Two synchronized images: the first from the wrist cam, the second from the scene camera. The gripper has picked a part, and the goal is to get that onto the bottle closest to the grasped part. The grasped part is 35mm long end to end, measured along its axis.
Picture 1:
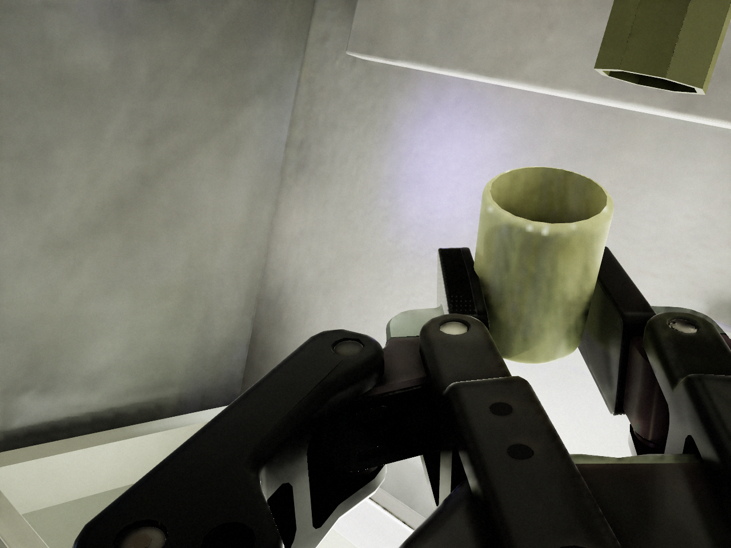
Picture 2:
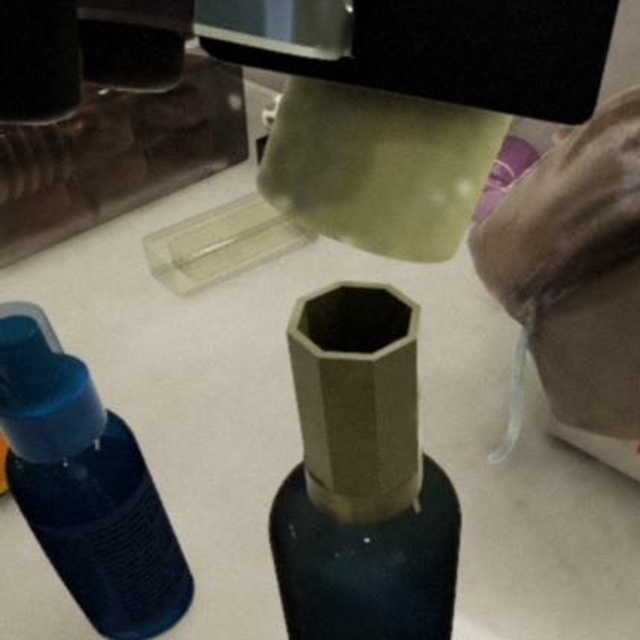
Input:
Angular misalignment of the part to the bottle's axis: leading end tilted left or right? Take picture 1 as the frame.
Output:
Left

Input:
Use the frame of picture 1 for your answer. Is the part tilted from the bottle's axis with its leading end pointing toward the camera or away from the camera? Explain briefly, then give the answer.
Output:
If it were straight, the part would be seen about 93° from end-on
It's seen about 119° from end-on
Its rear end leans 119 - 93 = 26° away from the camera, so its leading end points toward the camera
Answer: Toward
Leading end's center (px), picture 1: (547, 193)
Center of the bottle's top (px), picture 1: (648, 81)
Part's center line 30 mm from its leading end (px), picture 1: (530, 314)
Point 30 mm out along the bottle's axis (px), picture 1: (600, 236)
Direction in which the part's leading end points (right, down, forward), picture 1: [-0.02, -0.81, -0.59]
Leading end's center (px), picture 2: (357, 224)
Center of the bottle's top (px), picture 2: (355, 318)
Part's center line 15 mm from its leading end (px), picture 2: (396, 107)
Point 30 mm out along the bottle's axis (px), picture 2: (341, 136)
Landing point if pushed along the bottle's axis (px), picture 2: (367, 370)
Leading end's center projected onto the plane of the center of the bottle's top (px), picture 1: (585, 65)

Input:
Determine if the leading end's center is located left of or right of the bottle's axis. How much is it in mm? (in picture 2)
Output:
Right, 1.1 mm

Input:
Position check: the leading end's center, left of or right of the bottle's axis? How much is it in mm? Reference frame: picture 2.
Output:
Right, 1.1 mm

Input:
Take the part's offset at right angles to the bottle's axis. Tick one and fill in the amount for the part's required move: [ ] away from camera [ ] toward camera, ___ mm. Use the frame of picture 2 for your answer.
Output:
Away from camera, 12.3 mm

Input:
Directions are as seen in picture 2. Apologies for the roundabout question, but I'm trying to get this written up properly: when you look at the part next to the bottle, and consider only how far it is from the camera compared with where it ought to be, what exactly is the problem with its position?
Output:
It's too close to the camera
